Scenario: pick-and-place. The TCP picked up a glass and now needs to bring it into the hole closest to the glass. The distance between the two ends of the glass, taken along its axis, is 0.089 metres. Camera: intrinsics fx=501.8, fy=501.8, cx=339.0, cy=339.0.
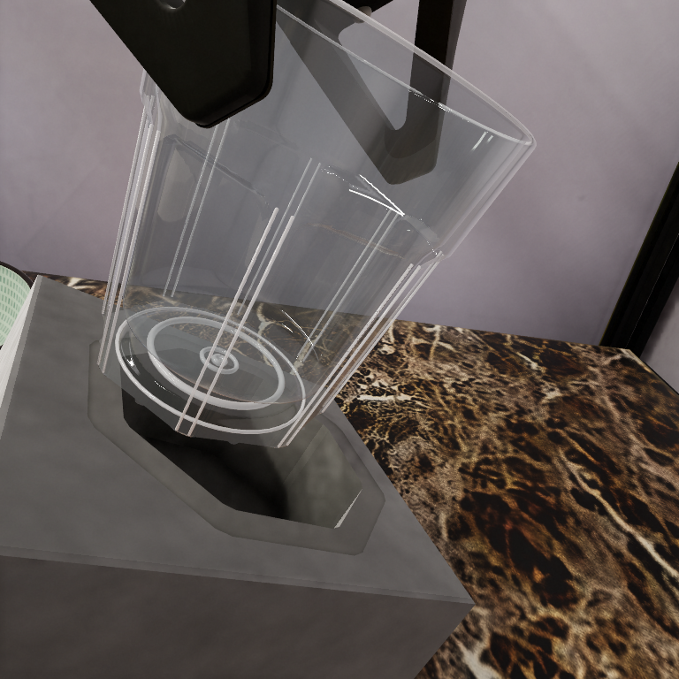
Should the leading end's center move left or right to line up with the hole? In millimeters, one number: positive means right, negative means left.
16.5
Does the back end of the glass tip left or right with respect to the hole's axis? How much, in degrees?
left, 4 deg
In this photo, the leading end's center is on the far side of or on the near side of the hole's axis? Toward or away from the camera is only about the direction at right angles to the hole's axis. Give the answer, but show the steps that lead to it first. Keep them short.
Leading end at (217, 364), hole at (248, 425)
Gap along the axis ≈ 8.4 mm
Pushed straight in, it lands at (203, 388)
Its miss has a component of 8.9 px to the far side
Scale that way ≈ 1.49 px/mm
Offset = 8.9 / 1.49 = 6.0 mm
Final answer: far side
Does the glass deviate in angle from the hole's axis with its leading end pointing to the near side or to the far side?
far side
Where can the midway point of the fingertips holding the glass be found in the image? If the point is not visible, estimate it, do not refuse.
(350, 154)
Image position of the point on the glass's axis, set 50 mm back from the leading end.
(291, 208)
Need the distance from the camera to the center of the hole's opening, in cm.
14.6 cm
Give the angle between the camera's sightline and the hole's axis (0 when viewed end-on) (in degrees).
65 deg
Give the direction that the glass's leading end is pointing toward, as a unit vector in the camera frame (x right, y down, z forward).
[-0.46, 0.79, 0.40]
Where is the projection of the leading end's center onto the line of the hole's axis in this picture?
(263, 401)
